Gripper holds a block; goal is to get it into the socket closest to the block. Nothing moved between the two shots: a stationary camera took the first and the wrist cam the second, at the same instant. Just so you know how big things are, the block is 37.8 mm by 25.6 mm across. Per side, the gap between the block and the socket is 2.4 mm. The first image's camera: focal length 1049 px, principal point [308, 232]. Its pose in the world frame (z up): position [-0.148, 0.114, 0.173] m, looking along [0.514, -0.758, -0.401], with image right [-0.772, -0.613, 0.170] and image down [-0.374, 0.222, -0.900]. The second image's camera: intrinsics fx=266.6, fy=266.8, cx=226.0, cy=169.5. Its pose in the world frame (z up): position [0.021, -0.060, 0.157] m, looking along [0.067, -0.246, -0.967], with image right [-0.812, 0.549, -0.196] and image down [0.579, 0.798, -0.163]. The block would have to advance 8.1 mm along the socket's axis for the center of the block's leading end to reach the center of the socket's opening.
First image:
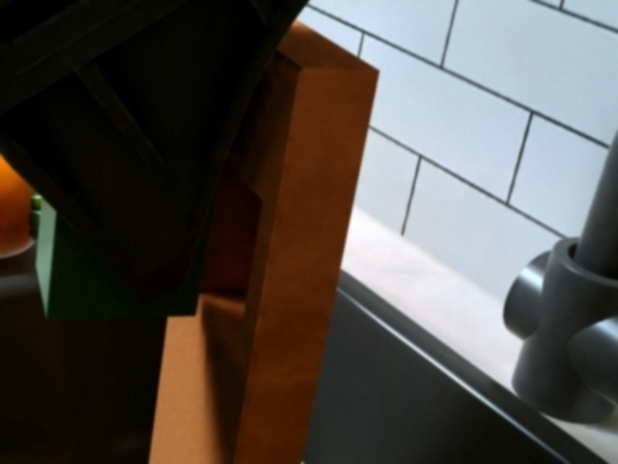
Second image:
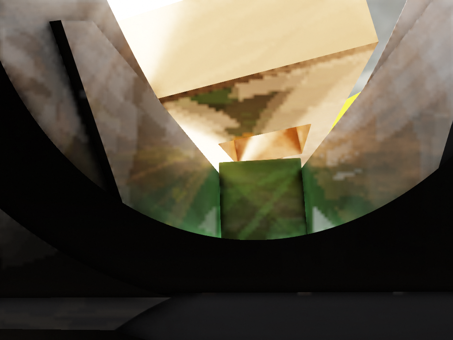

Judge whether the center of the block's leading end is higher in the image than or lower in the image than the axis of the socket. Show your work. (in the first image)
Leading end at [195, 230], socket at [227, 250]
Gap along the axis ≈ 8.1 mm
Pushed straight in, it lands at [223, 229]
Its miss has a component of 21.4 px toward the top of the picture
Scale that way ≈ 3.74 px/mm
Offset = 21.4 / 3.74 = 5.7 mm
=> Higher

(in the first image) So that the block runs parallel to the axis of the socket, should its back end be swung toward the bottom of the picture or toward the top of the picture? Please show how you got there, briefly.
Leading end at [195, 230]
30 mm back along its center line: [81, 229]
If it were straight, that would be at [84, 235]
The difference has a component of 6.3 px toward the top of the picture
At about 3.95 px/mm, that's 6.3 / 3.95 = 1.6 mm
Its back end leans asin(1.6 / 30) = 3° that way, so its leading end points toward the bottom of the picture
=> Down

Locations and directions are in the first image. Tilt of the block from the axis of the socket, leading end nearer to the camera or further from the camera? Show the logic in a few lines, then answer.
If it were straight, the block would be seen about 68° from end-on
It's seen about 74° from end-on
Its back end leans 74 - 68 = 6° further from the camera, so its leading end points nearer to the camera
=> Nearer

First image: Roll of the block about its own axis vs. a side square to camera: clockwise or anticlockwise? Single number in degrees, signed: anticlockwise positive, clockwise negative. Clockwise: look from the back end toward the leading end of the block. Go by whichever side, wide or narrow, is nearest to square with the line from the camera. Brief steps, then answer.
Across its leading end, its midline runs from [185, 290] to [205, 167]
Square to the camera, that would run from [194, 302] to [195, 159]
So it's rolled about 31° clockwise
=> -31

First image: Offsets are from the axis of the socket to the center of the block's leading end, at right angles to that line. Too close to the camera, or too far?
Too far.

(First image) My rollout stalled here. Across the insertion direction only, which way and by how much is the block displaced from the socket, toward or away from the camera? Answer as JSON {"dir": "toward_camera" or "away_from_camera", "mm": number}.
{"dir": "away_from_camera", "mm": 2.2}

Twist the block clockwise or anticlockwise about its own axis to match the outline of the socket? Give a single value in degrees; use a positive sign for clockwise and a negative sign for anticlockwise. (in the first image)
-6
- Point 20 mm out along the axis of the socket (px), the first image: [156, 254]
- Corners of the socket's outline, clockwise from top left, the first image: [216, 155], [262, 200], [238, 348], [197, 294]
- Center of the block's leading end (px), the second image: [258, 169]
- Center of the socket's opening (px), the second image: [267, 149]
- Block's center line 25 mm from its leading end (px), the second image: [262, 237]
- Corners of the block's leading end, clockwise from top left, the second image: [218, 162], [301, 157], [287, 175], [229, 178]
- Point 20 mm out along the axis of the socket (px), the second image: [276, 199]
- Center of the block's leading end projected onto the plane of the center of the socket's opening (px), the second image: [254, 149]
